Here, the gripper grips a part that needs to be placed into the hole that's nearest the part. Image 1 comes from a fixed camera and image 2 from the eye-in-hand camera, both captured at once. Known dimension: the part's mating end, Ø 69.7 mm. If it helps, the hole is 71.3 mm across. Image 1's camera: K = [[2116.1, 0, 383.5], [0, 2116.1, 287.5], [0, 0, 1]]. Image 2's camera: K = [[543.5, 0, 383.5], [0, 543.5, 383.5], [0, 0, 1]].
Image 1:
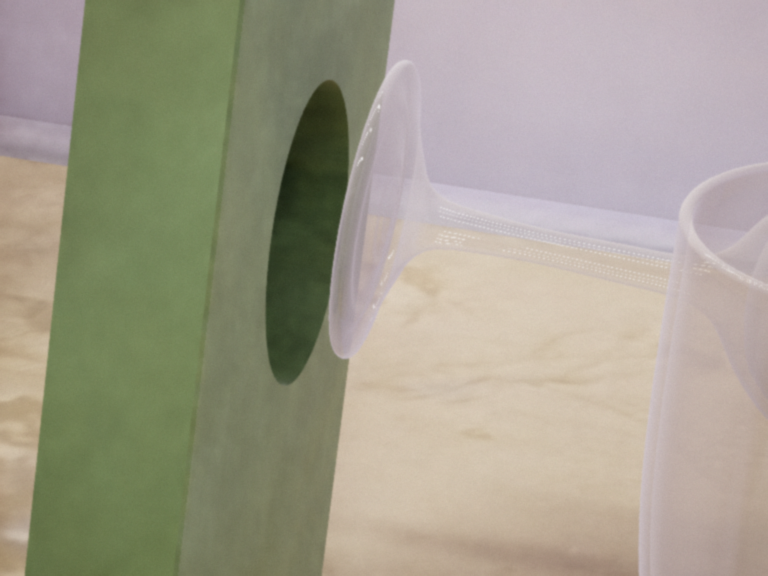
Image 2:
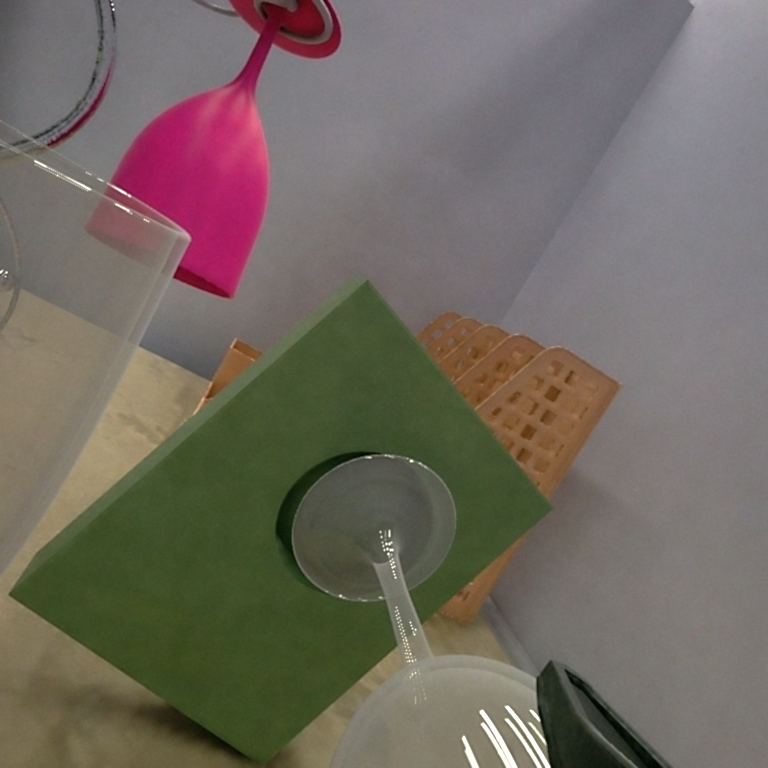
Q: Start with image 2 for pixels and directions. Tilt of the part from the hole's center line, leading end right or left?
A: right
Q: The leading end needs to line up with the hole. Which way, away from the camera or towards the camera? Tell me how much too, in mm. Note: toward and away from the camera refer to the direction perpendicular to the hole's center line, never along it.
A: 3.5 mm away
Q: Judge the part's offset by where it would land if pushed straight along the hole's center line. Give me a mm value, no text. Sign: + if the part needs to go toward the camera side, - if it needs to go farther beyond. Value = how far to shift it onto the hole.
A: -3.5
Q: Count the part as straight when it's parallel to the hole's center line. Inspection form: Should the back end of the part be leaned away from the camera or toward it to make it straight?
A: The back end should be leaned 2° toward the camera.
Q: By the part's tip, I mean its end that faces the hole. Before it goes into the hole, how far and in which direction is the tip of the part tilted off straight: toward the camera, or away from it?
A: 2° toward the camera
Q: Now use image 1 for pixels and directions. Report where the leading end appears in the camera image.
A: (370,208)
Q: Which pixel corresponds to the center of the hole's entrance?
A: (309,233)
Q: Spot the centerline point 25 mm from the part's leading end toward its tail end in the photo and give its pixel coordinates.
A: (476,231)
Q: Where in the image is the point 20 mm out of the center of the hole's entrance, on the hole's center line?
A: (393,246)
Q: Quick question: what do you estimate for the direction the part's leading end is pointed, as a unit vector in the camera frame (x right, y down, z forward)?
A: [-0.96, -0.22, 0.16]
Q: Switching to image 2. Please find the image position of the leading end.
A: (375,528)
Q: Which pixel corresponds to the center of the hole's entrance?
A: (356,526)
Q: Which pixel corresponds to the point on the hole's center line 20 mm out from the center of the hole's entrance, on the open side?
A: (365,550)
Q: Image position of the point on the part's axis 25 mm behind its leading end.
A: (387,565)
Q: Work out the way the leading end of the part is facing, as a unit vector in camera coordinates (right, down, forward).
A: [-0.19, -0.31, 0.93]
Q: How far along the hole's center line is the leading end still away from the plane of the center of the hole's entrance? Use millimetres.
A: 13.6 mm
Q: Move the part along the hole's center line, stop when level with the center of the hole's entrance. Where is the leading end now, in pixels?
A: (368,513)
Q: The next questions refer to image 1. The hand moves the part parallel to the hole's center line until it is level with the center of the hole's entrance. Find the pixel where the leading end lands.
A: (312,200)
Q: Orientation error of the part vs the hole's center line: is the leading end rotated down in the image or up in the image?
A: up
